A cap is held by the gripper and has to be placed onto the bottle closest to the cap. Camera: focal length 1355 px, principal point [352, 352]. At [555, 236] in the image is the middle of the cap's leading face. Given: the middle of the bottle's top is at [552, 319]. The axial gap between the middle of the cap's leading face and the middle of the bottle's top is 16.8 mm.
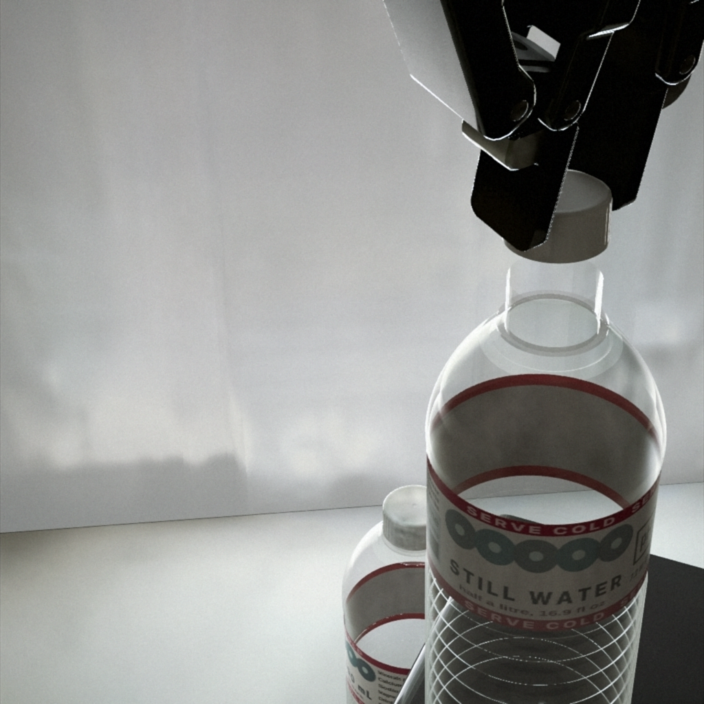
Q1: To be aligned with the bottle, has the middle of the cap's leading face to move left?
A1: No
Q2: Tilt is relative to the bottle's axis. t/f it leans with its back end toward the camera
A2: false
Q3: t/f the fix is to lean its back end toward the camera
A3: true
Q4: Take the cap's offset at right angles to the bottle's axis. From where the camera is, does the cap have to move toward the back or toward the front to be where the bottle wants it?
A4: front
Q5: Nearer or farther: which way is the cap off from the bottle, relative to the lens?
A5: Farther
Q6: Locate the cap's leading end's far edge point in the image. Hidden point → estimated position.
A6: [557, 210]
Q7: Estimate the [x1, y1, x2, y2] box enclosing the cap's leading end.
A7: [502, 210, 610, 263]
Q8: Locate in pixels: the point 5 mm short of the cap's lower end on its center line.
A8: [556, 219]
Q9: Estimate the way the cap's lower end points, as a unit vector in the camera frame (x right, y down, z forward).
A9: [0.04, 0.83, 0.56]
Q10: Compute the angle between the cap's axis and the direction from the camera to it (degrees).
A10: 61
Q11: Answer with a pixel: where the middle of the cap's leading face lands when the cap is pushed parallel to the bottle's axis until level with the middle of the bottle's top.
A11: [551, 290]
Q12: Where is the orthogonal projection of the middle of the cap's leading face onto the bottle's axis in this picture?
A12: [556, 263]
